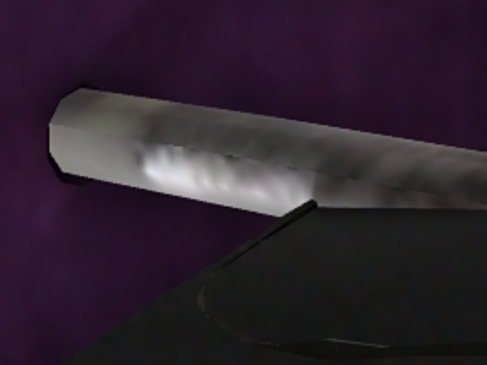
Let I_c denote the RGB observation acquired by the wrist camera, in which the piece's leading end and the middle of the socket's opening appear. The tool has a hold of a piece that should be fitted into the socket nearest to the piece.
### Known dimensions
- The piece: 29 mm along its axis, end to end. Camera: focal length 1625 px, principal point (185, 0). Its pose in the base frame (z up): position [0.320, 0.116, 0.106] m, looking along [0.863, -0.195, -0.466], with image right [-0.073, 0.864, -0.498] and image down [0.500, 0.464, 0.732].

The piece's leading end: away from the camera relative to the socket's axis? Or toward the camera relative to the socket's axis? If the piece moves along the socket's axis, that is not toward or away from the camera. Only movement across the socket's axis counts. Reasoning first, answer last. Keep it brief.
Leading end at (81, 132), socket at (83, 134)
Gap along the axis ≈ 0.4 mm
Pushed straight in, it lands at (76, 130)
Its miss has a component of 8.3 px toward the camera
Scale that way ≈ 12.44 px/mm
Offset = 8.3 / 12.44 = 0.7 mm
Final answer: Toward
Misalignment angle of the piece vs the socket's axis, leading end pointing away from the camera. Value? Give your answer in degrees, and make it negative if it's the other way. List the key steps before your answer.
If it were straight, the piece would be seen about 46° from end-on
It's seen about 42° from end-on
Its tail end leans 46 - 42 = 4° toward the camera, so its leading end points away from the camera
Final answer: 4
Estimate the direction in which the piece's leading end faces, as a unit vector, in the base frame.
[0.63, -0.78, -0.03]
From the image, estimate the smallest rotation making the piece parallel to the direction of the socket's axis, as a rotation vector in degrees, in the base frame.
[-1, -1, -3]
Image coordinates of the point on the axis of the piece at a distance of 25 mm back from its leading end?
(448, 203)
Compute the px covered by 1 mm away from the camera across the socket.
12.4
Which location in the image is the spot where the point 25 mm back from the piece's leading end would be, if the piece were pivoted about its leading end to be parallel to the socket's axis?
(468, 210)
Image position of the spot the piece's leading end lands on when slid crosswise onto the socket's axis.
(89, 135)
